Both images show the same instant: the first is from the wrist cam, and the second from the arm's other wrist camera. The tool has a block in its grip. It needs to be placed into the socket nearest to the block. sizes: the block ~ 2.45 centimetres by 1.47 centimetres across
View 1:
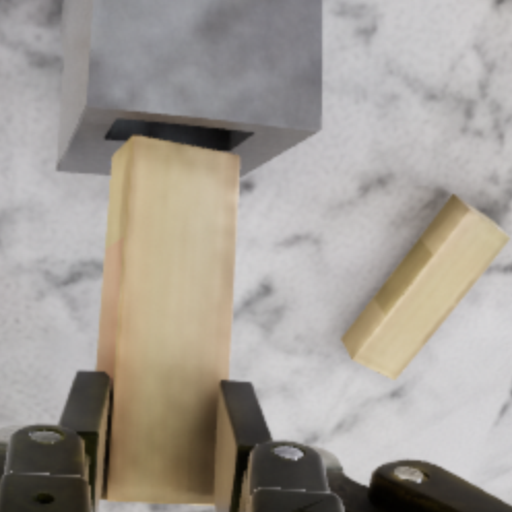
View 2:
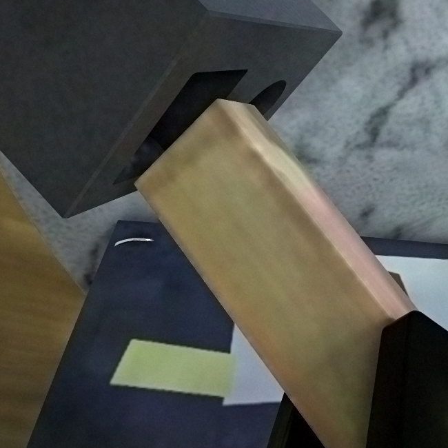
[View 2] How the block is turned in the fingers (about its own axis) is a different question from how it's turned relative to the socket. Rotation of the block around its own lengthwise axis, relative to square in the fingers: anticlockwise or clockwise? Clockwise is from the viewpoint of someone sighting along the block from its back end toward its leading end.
clockwise
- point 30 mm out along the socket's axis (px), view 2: [285, 233]
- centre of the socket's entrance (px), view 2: [182, 125]
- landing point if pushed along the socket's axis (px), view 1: [176, 134]
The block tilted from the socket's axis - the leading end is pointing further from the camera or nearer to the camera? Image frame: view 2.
further
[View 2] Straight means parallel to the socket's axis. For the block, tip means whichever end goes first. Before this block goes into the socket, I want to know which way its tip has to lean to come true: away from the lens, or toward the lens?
Toward the lens
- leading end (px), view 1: [175, 154]
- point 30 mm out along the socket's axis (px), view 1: [170, 271]
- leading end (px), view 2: [195, 141]
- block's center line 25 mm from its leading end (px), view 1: [168, 266]
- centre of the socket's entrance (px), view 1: [176, 135]
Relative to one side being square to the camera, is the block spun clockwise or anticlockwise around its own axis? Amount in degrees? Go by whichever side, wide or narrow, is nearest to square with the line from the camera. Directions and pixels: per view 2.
26° anticlockwise
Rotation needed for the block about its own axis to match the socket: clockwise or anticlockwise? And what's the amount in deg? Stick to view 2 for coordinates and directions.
8° anticlockwise
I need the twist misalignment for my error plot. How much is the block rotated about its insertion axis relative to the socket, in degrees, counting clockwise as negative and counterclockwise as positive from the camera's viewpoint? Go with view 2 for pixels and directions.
-8°
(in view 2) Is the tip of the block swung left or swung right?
It's swung right.
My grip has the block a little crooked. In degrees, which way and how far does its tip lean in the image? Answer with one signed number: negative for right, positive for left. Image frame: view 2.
-6°
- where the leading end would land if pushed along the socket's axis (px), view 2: [180, 126]
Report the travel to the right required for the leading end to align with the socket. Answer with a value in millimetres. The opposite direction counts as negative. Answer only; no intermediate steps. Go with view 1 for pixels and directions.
0.1
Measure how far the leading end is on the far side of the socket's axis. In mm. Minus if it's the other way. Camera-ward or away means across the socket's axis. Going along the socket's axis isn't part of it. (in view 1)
-0.6
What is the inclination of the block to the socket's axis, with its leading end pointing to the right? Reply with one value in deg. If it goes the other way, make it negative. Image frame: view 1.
1
